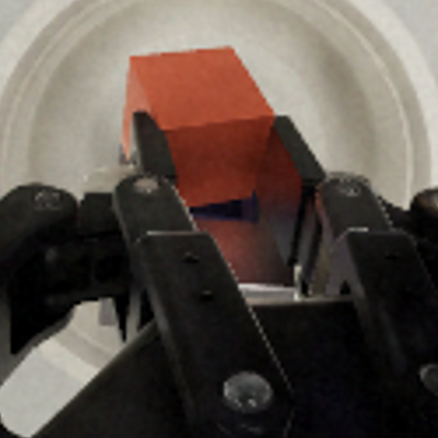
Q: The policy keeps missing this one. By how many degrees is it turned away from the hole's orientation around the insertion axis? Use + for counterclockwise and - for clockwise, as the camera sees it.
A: 20°

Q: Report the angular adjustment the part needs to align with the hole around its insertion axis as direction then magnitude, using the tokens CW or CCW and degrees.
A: CW 20

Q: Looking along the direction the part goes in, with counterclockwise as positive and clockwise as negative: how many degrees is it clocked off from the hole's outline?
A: 20°

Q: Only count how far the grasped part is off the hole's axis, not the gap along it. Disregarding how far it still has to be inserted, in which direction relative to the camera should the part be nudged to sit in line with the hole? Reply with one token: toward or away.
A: away

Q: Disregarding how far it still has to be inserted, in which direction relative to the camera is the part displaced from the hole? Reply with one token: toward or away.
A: toward

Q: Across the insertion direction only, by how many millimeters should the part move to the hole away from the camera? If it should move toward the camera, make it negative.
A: +3 mm

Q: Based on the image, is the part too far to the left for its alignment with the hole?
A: Yes

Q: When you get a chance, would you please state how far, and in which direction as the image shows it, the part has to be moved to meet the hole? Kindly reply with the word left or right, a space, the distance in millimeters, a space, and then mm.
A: right 4 mm

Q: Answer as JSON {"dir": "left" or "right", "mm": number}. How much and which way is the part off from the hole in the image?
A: {"dir": "left", "mm": 4}

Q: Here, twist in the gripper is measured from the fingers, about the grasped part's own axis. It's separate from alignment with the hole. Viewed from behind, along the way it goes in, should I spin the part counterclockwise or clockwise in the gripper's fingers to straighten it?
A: clockwise
